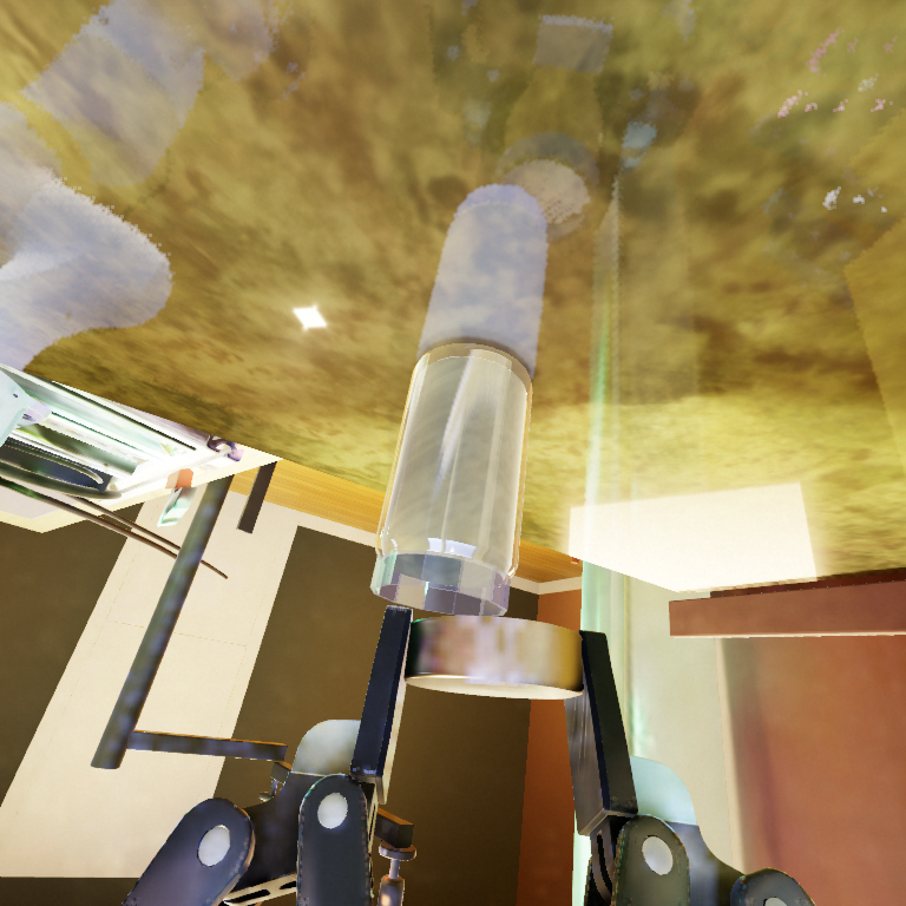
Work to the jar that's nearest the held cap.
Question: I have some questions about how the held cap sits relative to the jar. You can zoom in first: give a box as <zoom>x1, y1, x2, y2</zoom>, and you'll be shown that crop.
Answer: <zoom>300, 460, 710, 870</zoom>
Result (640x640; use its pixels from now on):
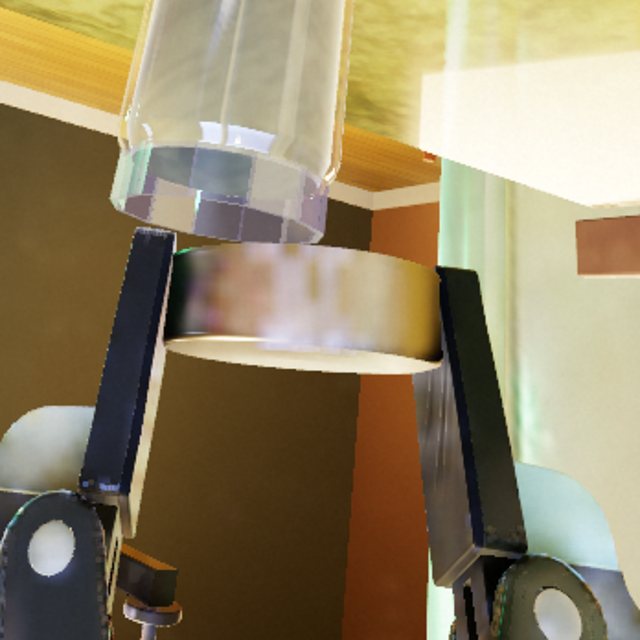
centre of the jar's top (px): (216, 222)
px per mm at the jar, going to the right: 5.5
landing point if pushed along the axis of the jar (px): (306, 229)
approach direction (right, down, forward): [0.15, -0.88, 0.44]
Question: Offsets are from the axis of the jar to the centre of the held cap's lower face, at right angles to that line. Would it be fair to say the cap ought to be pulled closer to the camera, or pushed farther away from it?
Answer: pushed
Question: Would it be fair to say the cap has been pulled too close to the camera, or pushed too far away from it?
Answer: pulled
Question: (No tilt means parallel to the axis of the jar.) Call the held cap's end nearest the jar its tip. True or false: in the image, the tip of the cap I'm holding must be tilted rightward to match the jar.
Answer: True
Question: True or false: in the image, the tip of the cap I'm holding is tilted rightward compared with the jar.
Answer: False
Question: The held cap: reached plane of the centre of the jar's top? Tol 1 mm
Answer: no
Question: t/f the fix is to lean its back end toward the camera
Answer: false
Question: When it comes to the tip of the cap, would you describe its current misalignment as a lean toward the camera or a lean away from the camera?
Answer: Away
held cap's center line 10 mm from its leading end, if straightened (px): (293, 339)
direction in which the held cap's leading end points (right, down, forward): [0.08, -0.86, 0.51]
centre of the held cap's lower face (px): (301, 273)
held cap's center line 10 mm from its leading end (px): (299, 339)
